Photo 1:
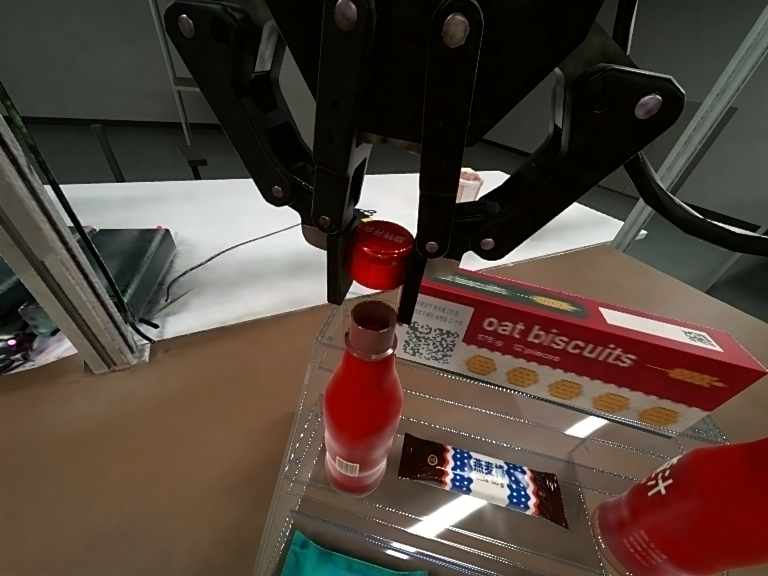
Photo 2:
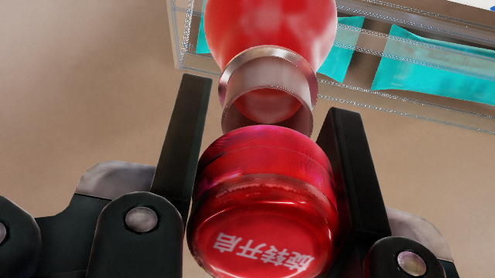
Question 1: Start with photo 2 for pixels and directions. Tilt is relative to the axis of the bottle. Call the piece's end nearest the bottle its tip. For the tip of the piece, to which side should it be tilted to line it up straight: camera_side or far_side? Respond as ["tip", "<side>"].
["tip", "far_side"]
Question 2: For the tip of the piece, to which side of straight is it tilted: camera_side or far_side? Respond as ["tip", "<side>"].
["tip", "camera_side"]
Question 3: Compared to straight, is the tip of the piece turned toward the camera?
Yes
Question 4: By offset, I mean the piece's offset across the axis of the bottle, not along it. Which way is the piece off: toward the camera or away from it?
Toward the camera, 3 mm.
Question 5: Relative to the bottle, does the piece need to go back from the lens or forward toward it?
Back from the lens, 3 mm.
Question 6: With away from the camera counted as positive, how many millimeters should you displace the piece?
3 mm
